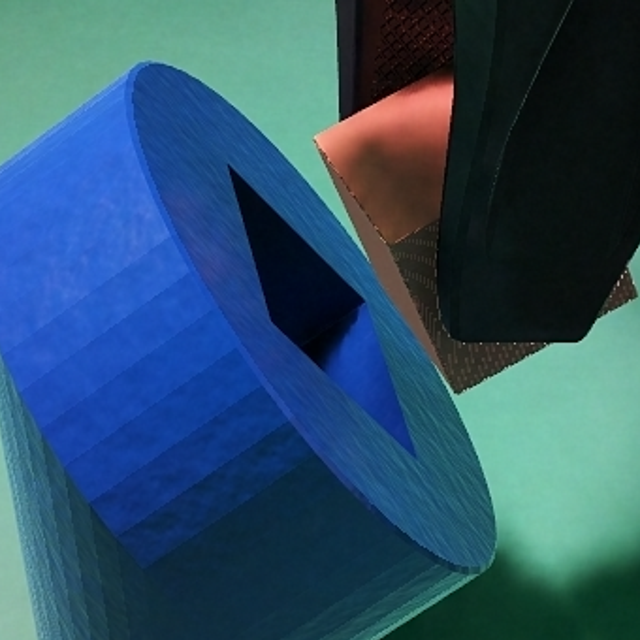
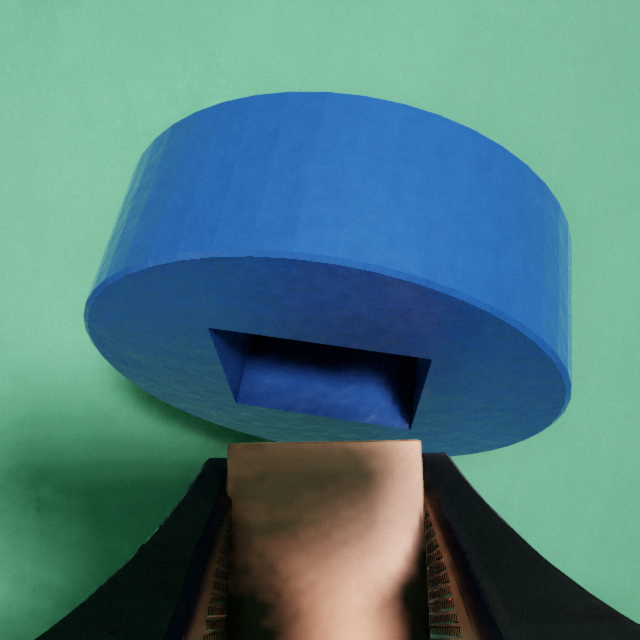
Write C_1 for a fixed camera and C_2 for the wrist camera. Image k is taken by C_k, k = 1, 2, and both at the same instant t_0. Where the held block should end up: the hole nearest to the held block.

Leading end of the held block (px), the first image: (383, 266)
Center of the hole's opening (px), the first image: (321, 310)
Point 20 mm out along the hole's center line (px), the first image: (436, 231)
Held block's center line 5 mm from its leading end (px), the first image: (414, 249)
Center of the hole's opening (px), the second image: (320, 384)
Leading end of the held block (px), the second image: (326, 443)
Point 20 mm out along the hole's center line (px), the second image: (301, 492)
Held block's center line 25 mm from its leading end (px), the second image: (329, 592)
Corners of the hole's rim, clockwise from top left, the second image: (207, 327), (432, 359), (410, 429), (235, 403)
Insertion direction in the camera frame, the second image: [0.16, -0.88, 0.45]
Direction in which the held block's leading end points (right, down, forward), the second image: [-0.02, -0.98, 0.20]
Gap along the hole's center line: 10.3 mm
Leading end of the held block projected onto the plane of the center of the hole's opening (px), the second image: (335, 390)
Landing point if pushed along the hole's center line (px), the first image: (325, 306)
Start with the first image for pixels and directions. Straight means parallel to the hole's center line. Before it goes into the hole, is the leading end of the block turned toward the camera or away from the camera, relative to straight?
toward
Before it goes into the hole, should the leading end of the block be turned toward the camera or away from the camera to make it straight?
away
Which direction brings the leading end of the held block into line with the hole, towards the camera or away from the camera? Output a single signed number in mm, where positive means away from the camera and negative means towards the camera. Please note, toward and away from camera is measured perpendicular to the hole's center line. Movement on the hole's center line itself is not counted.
-3.3
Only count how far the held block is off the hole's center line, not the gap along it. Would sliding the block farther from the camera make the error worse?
Yes
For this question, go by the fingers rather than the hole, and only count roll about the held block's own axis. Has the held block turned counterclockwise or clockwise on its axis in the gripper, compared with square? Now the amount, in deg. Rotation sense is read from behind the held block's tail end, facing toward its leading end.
Counterclockwise, 1°
